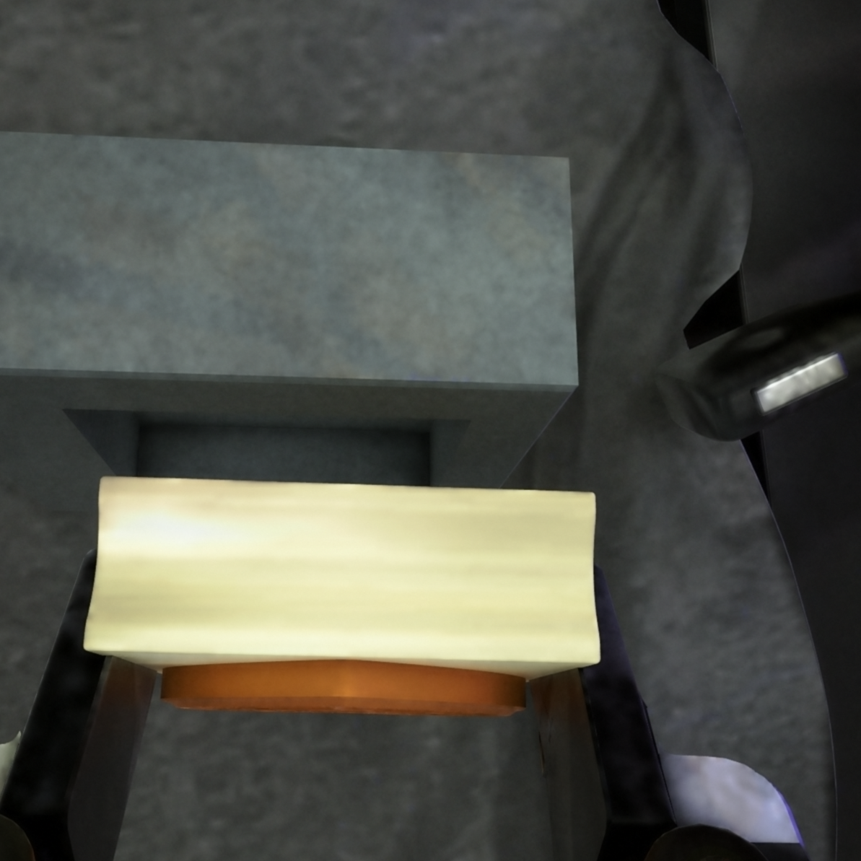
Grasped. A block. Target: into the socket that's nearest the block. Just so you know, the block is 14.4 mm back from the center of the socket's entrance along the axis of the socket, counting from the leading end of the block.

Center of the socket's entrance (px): [277, 464]
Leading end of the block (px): [349, 530]
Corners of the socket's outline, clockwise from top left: [60, 408], [471, 419], [429, 504], [134, 497]
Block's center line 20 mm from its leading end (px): [344, 691]
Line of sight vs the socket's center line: 76°
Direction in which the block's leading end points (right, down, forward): [0.02, -0.96, 0.26]
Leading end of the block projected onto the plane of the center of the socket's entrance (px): [351, 422]
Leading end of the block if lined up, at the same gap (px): [274, 558]
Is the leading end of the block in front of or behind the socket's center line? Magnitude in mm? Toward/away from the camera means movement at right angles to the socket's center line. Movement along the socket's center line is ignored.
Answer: In front, 23.5 mm
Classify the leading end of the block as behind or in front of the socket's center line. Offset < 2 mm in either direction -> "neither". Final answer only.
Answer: In front
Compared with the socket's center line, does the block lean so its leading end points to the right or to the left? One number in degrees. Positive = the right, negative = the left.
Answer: 1
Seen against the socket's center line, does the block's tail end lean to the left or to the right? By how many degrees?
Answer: Left, 1°
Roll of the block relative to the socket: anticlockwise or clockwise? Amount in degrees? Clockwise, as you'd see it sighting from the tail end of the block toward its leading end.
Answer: Anticlockwise, 1°
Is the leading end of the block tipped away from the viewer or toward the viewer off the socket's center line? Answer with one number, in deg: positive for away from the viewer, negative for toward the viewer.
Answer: 0
